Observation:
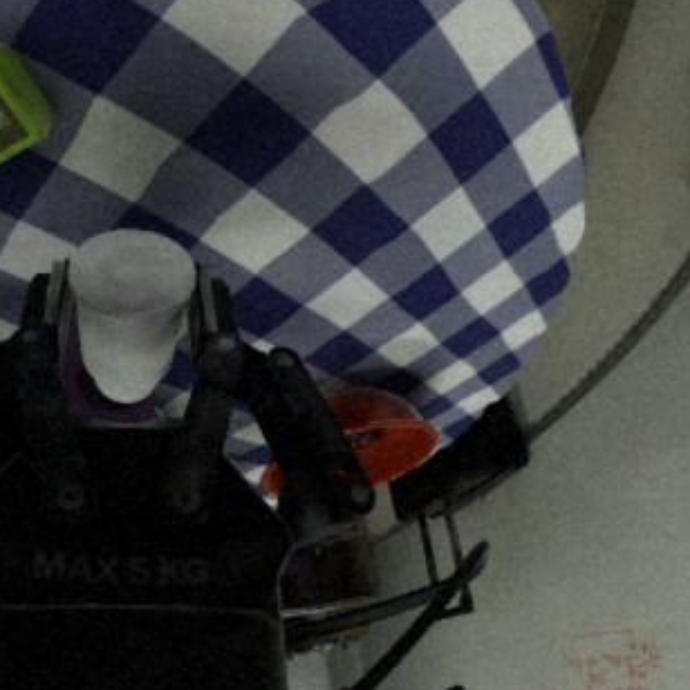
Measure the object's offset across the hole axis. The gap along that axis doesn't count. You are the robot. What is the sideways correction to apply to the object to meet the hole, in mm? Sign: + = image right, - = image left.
-8 mm
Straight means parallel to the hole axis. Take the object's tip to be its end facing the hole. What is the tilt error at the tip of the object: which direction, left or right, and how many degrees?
Right, 9°
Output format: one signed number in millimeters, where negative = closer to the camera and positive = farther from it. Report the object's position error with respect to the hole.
-20
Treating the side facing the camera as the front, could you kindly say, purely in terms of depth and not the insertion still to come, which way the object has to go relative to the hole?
Toward the back
